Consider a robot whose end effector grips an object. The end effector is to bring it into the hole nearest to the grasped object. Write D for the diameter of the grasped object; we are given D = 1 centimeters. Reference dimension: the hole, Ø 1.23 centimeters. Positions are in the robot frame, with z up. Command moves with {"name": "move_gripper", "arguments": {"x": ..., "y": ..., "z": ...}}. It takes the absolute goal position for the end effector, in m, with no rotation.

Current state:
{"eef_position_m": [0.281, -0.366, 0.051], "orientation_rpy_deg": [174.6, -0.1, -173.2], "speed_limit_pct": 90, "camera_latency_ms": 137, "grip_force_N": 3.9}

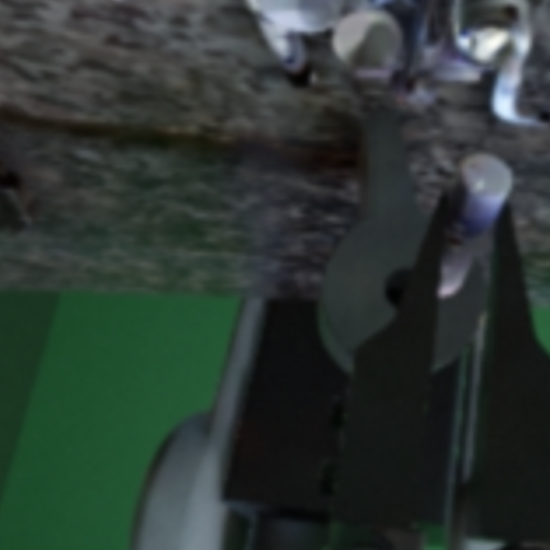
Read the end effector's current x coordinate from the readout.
0.281 m

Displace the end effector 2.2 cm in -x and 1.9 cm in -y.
{"name": "move_gripper", "arguments": {"x": 0.259, "y": -0.385, "z": 0.051}}
